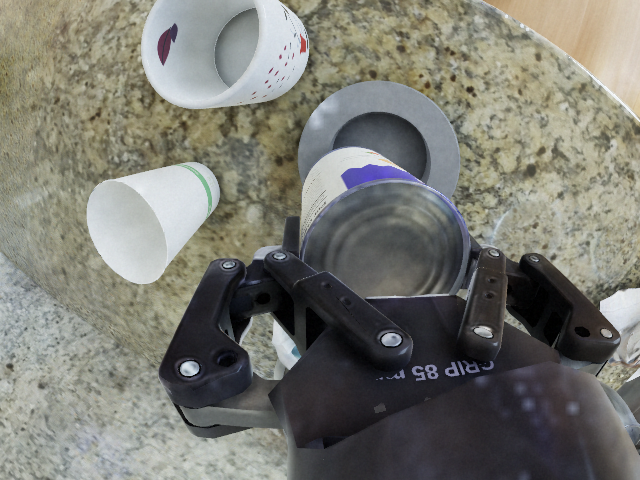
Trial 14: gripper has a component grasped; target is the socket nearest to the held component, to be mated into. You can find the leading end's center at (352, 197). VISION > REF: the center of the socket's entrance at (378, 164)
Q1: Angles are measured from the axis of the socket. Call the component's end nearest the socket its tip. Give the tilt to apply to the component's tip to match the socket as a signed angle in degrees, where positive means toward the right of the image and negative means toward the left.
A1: +13°

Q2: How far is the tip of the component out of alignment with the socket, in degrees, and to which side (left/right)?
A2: 13 degrees, left
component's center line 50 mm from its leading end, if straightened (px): (344, 223)
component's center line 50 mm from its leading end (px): (364, 219)
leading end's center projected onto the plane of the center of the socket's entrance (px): (354, 189)

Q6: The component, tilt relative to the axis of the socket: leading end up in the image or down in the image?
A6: down

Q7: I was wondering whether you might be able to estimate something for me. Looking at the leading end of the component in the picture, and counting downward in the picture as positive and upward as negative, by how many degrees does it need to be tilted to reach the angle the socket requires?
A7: -3°
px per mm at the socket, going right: 1.3
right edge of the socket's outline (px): (430, 168)
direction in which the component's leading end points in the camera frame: [-0.04, -0.39, 0.92]

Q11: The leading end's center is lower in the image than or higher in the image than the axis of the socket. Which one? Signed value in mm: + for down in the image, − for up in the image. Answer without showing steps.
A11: 21.9

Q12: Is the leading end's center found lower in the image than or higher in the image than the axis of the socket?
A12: lower
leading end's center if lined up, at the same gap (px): (378, 169)
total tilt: 14 degrees
